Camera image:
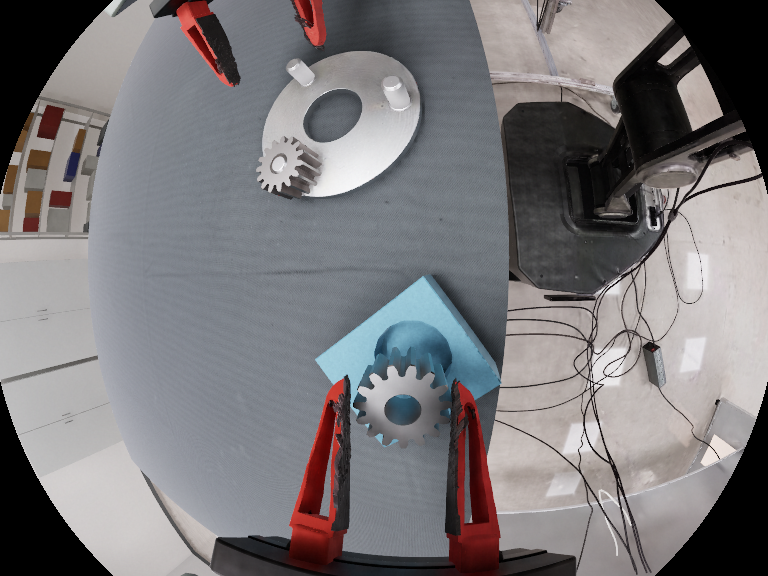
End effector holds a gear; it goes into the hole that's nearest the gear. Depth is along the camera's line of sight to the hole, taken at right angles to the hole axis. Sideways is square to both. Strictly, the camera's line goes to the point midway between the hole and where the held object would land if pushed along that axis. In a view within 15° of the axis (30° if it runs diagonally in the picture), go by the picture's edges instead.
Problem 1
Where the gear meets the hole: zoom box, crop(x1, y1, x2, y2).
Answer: crop(290, 260, 490, 460)
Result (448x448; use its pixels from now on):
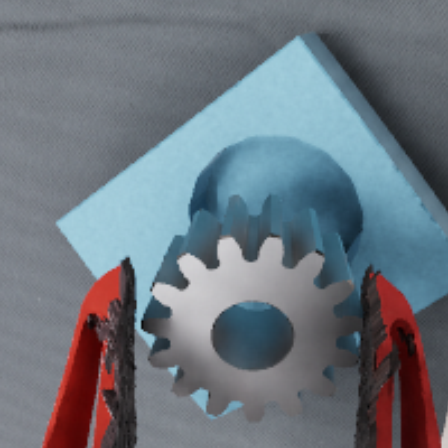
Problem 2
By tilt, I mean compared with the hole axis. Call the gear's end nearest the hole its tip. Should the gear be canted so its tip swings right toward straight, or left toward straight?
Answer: Right
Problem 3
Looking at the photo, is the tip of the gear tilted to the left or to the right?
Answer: To the left.
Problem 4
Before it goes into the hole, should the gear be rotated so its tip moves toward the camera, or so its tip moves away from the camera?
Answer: It should be rotated so its tip moves toward the camera.
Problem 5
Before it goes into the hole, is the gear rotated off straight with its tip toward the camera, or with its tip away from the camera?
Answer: It's rotated with its tip away from the camera.
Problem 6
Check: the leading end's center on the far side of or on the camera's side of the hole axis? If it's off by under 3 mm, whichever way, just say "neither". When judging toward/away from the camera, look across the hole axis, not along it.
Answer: far side
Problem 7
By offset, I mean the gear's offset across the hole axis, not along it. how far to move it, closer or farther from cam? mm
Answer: closer, 7.8 mm
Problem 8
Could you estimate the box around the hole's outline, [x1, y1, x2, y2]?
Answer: [188, 135, 362, 300]
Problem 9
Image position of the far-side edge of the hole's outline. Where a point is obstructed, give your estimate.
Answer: (236, 290)
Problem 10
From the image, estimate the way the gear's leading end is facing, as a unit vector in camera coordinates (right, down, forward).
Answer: [0.10, -0.08, 0.99]
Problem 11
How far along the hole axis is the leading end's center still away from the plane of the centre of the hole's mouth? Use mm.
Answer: 17.5 mm
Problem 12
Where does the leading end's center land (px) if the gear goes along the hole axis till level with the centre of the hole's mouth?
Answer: (271, 252)
